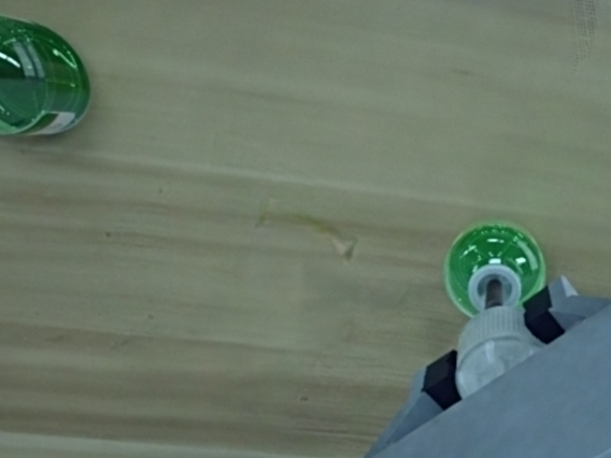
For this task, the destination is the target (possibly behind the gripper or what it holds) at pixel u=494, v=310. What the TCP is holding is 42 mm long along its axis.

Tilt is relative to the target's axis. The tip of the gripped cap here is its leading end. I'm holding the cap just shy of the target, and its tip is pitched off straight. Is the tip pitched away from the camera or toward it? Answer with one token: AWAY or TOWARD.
TOWARD
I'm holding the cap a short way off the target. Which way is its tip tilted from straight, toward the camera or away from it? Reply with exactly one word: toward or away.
toward
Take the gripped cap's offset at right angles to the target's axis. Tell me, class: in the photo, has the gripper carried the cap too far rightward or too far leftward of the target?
It has carried it too far rightward.
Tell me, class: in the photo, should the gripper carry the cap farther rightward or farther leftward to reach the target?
It should carry it farther leftward.
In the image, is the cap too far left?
No
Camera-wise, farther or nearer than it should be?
Farther
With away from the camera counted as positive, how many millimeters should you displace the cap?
-2.9 mm
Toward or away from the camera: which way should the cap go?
Toward the camera
